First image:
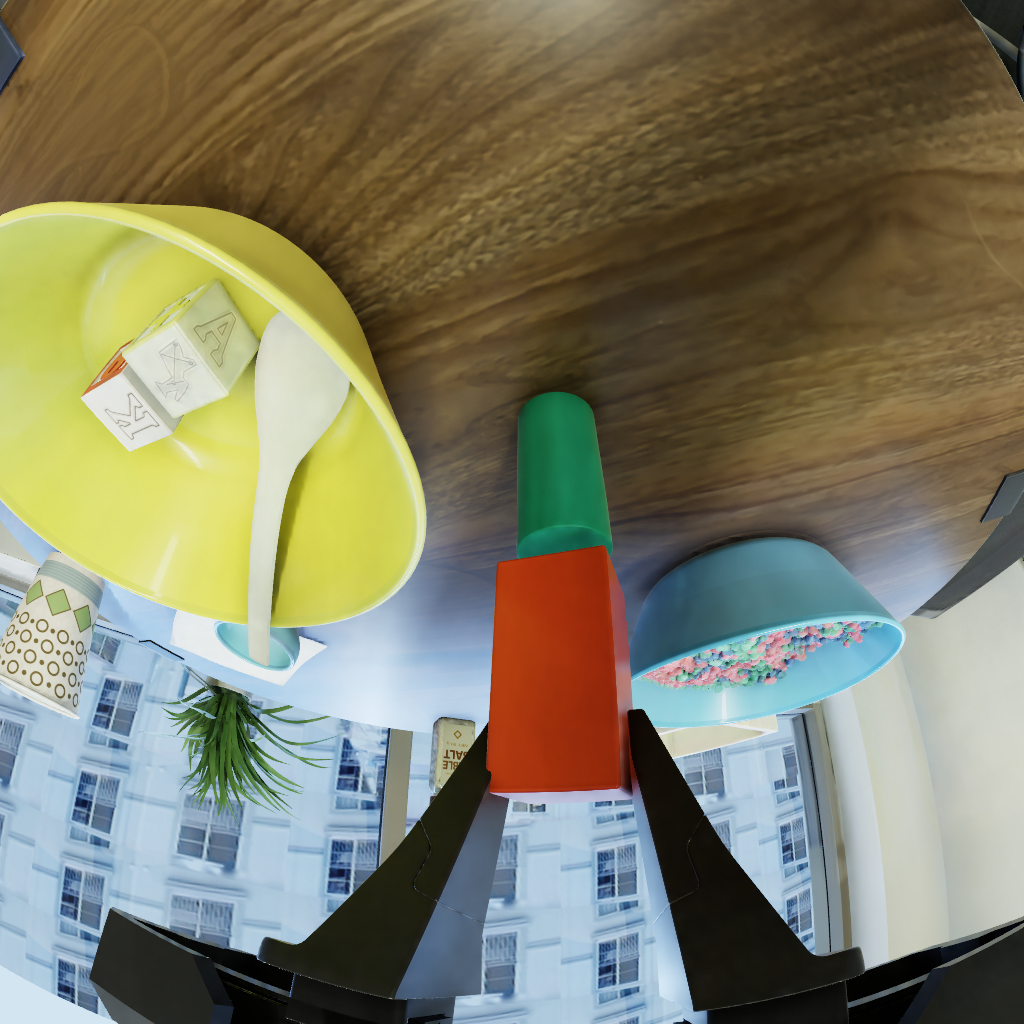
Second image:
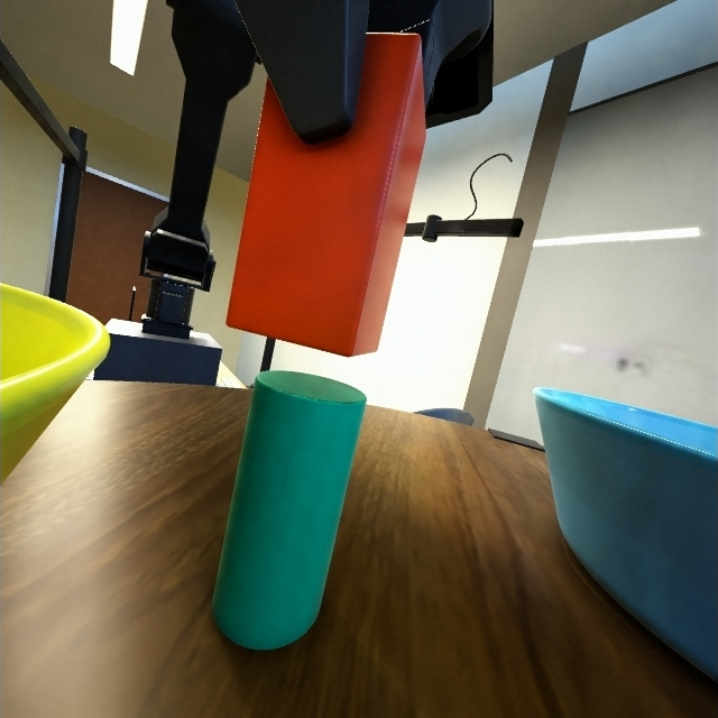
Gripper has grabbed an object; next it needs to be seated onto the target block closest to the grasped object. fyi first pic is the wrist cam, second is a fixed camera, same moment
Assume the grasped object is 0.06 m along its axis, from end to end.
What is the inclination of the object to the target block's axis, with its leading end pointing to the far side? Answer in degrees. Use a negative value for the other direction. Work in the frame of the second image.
0
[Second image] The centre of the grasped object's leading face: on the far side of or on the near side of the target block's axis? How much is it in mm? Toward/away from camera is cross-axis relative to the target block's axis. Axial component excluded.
1.4 mm to the far side
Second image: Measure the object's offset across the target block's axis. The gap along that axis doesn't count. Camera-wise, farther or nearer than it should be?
Farther
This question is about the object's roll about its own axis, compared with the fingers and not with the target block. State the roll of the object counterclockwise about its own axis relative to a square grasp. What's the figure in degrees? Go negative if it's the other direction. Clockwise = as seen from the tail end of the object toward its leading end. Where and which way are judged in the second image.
10
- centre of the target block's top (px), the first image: (564, 553)
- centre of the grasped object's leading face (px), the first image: (564, 579)
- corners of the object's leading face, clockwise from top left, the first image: (495, 560), (604, 541), (624, 594), (531, 608)
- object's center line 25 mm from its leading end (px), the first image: (566, 663)
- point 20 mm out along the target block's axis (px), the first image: (567, 615)
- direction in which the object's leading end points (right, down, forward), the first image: [0.03, -0.80, 0.60]
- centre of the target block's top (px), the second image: (313, 384)
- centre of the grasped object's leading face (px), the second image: (311, 341)
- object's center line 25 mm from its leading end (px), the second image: (332, 241)
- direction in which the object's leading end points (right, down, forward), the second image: [-0.22, 0.97, 0.11]
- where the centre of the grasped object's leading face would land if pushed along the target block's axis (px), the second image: (302, 380)
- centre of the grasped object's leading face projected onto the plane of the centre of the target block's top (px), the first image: (563, 548)
